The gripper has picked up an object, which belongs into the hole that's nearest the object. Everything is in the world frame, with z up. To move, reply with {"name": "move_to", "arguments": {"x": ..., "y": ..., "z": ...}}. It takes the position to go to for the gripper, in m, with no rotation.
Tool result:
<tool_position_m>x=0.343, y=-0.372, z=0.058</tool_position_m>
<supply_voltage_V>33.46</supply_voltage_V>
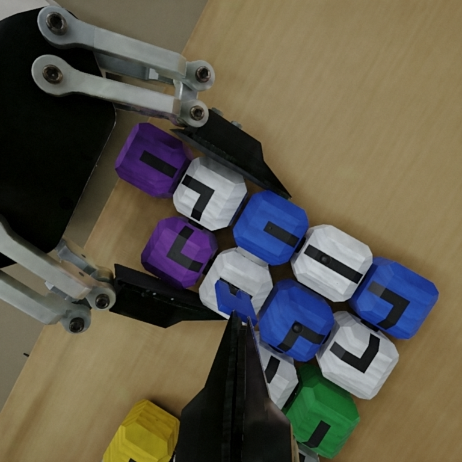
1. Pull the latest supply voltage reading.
33.46 V
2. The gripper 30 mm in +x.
{"name": "move_to", "arguments": {"x": 0.373, "y": -0.372, "z": 0.058}}
